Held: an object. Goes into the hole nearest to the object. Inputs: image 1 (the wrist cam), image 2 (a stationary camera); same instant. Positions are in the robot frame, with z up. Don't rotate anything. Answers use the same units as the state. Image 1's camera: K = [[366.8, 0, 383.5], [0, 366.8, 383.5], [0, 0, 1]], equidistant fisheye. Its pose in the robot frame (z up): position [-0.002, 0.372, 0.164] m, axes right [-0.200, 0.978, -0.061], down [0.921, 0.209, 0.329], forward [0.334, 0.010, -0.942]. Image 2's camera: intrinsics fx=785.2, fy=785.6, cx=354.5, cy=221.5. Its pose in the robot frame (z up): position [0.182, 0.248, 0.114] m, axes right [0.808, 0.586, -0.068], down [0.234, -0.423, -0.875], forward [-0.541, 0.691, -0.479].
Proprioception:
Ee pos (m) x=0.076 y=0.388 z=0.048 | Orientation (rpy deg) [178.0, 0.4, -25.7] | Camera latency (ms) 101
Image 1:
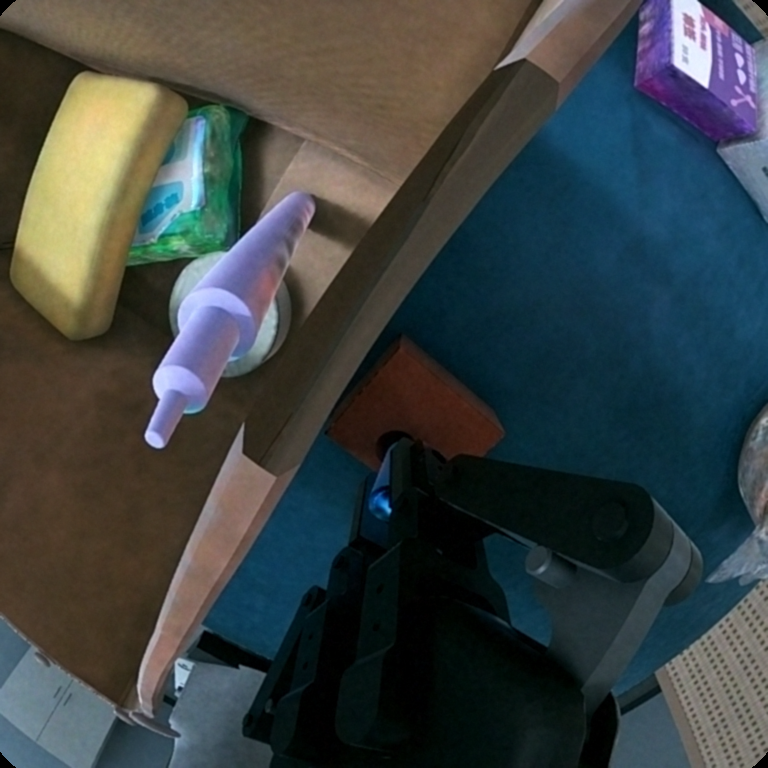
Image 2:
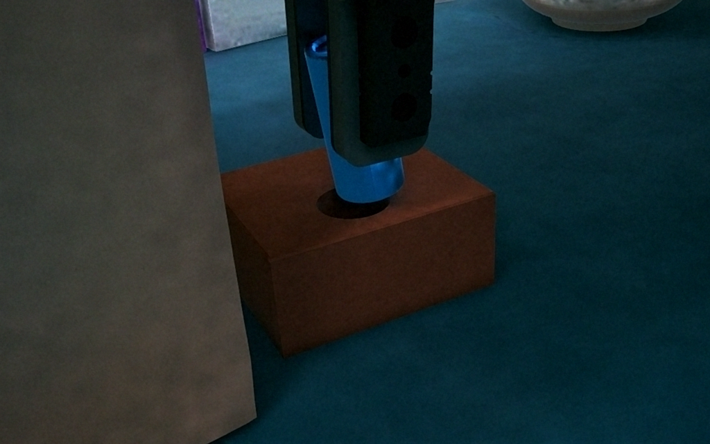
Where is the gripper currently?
x=0.076 y=0.388 z=0.048
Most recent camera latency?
101 ms
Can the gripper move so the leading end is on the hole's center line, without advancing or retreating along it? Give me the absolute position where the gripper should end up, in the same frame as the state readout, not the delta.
x=0.074 y=0.383 z=0.048
